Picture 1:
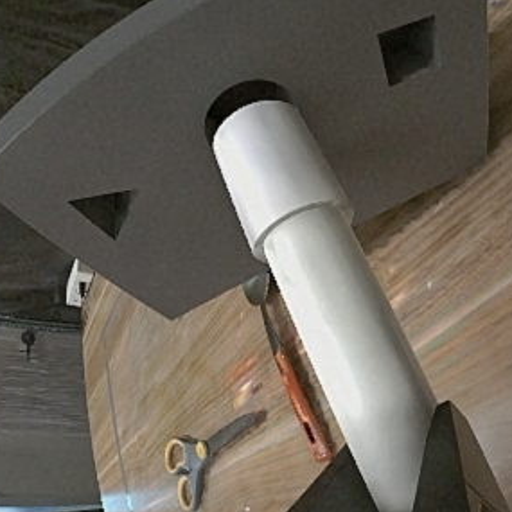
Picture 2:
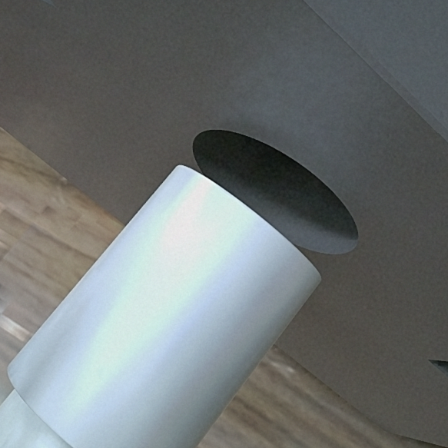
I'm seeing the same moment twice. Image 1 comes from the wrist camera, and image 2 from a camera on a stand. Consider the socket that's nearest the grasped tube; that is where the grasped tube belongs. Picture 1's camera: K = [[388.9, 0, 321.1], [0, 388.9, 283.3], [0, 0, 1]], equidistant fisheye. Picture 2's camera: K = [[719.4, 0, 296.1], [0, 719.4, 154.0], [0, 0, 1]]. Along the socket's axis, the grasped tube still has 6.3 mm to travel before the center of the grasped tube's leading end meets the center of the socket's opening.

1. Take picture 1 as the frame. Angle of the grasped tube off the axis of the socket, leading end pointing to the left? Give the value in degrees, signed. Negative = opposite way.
0

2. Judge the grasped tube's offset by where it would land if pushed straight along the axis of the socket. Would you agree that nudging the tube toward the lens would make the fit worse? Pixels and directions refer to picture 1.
No

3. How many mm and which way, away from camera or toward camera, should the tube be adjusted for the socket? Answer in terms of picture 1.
2.3 mm toward the camera.

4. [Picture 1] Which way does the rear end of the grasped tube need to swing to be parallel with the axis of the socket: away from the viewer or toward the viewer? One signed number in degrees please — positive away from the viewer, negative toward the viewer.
-13

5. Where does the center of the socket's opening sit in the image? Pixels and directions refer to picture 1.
(252, 122)

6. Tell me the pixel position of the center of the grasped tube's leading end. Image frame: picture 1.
(258, 135)

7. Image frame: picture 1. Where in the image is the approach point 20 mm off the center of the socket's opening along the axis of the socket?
(265, 152)

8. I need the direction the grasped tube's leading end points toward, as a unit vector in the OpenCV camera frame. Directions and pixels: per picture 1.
[-0.40, -0.86, 0.30]

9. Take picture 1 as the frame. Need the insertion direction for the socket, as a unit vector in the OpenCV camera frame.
[-0.35, -0.78, 0.51]

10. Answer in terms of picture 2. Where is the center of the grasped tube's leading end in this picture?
(249, 223)

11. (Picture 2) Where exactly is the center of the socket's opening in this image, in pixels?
(272, 195)

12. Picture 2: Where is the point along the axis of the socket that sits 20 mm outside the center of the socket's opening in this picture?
(212, 284)

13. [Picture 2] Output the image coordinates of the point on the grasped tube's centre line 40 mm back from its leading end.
(103, 406)

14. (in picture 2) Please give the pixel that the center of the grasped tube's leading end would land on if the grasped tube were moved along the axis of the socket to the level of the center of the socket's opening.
(267, 196)

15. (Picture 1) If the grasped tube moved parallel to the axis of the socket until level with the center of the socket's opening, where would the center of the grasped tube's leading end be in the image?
(254, 127)
